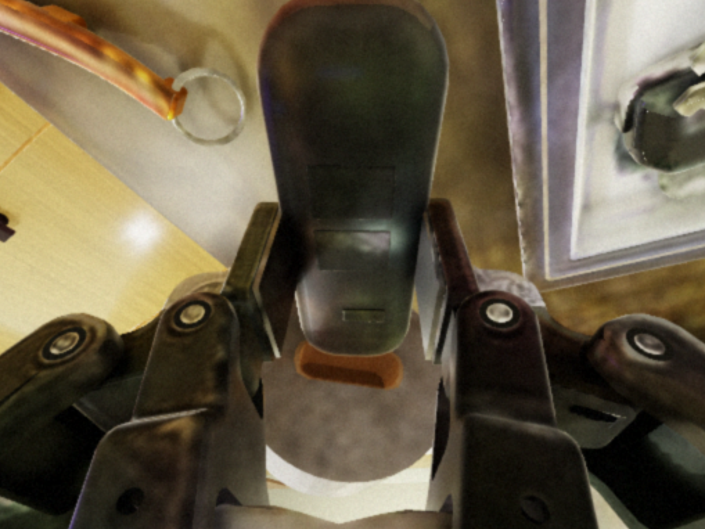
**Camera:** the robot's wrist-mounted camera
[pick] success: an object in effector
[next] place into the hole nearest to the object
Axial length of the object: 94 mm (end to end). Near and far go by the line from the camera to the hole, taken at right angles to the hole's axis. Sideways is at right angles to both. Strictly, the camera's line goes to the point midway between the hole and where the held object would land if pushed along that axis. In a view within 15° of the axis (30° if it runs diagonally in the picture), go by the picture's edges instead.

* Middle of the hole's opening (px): (350, 363)
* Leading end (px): (355, 348)
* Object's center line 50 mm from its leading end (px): (353, 226)
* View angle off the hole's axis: 28°
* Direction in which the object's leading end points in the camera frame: [0.02, 0.67, 0.74]
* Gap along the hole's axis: 8 mm
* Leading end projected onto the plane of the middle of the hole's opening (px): (350, 358)

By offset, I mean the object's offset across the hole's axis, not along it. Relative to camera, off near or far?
Far

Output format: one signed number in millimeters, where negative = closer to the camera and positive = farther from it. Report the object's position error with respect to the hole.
2

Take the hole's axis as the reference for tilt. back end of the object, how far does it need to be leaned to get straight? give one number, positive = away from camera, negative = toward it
-5°

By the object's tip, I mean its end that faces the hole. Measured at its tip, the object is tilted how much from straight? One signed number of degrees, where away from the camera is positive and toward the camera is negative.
-5°

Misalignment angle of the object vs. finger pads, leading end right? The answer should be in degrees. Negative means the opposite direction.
-1
